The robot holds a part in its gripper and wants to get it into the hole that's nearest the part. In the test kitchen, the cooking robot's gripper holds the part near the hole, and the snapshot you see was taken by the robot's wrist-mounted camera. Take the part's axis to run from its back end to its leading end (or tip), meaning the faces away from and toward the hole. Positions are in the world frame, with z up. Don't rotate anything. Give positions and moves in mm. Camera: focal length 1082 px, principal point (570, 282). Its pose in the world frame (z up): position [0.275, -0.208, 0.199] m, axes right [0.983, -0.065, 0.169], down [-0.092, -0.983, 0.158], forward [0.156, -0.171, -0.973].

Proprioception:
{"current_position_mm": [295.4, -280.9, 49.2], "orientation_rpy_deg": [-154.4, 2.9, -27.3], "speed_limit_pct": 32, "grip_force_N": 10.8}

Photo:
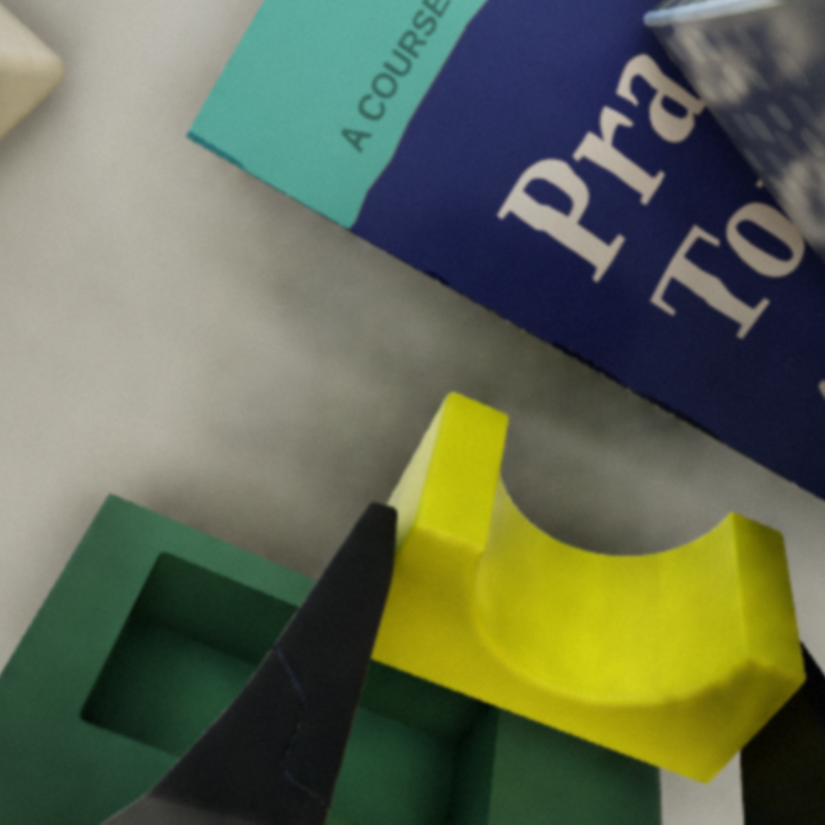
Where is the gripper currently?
[295.4, -280.9, 49.2]
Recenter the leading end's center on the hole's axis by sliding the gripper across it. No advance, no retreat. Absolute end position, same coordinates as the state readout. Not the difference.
[270.0, -269.6, 58.6]
